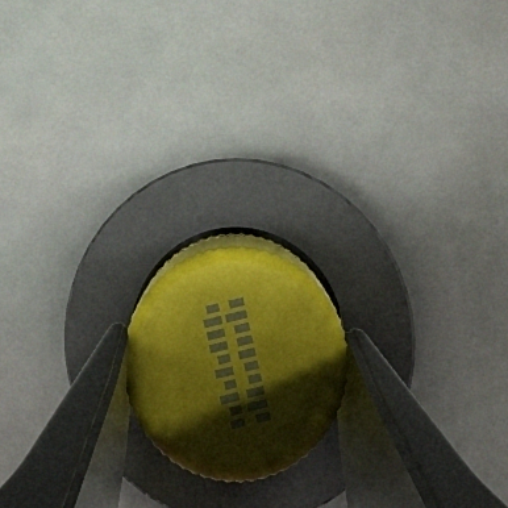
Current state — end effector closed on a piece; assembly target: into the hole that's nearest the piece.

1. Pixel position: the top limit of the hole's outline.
(236, 226)
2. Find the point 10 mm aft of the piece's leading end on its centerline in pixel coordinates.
(235, 348)
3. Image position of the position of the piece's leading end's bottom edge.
(234, 440)
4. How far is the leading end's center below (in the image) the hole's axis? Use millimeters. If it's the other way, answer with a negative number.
-0.6
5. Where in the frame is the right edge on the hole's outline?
(344, 338)
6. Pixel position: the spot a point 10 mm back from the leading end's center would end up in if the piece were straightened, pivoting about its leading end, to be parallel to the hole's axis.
(229, 348)
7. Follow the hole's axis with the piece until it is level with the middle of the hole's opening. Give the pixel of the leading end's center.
(235, 332)
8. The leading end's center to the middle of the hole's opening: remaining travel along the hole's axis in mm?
Hard to tell from nearly end-on: roughly 0 to 6 mm. A look from the side would settle it.
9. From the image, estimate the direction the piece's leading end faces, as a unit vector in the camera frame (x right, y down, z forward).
[0.00, 0.14, 0.99]
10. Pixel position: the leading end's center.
(234, 334)
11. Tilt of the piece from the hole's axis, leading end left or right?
left
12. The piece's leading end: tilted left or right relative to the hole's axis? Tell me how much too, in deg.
4.9 deg left
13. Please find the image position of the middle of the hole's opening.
(236, 336)
